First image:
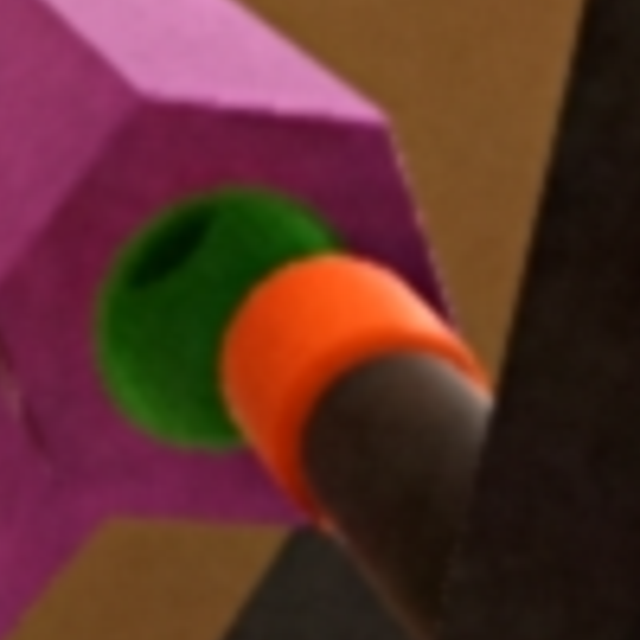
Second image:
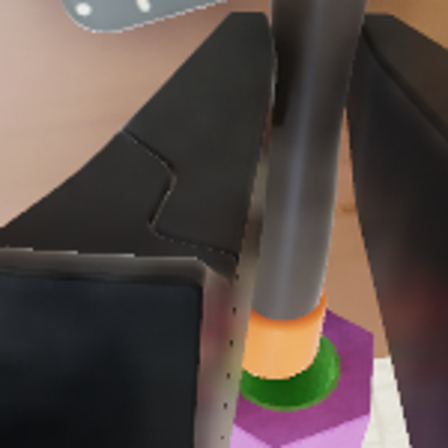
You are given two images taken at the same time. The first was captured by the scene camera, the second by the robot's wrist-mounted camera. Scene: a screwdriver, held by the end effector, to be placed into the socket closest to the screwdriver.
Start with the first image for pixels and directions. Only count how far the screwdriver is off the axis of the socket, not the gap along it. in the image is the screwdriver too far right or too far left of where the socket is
too far right
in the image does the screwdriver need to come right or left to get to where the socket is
left
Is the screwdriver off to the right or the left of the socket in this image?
The right
